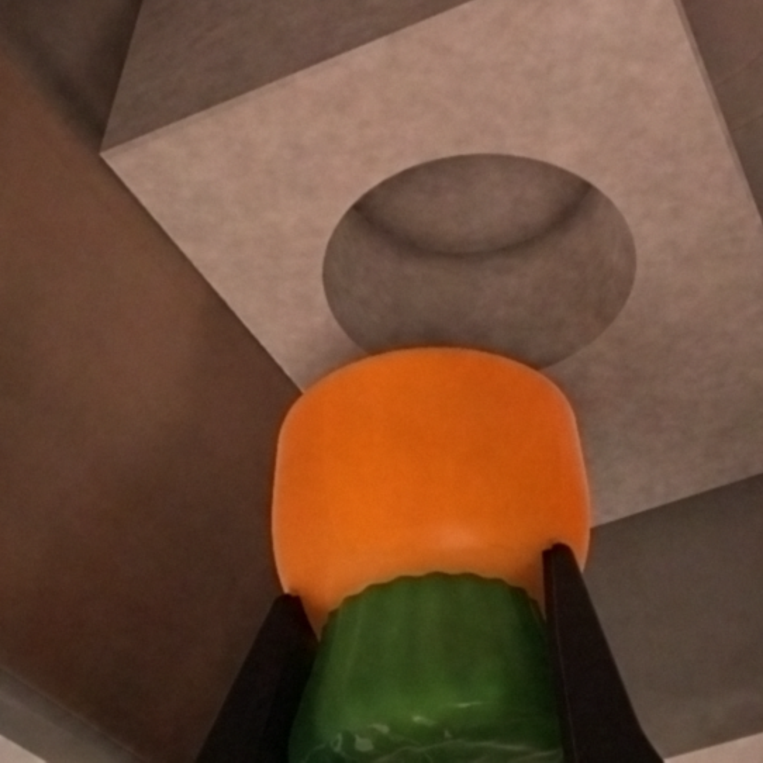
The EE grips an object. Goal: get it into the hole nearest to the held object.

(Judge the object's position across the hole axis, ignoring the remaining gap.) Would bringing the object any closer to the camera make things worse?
No

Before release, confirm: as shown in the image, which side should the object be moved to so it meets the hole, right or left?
Right

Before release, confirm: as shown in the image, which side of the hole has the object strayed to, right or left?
Left

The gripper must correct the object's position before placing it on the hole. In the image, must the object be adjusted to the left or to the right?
To the right

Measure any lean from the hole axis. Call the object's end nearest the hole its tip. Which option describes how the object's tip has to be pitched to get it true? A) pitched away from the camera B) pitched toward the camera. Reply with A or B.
A
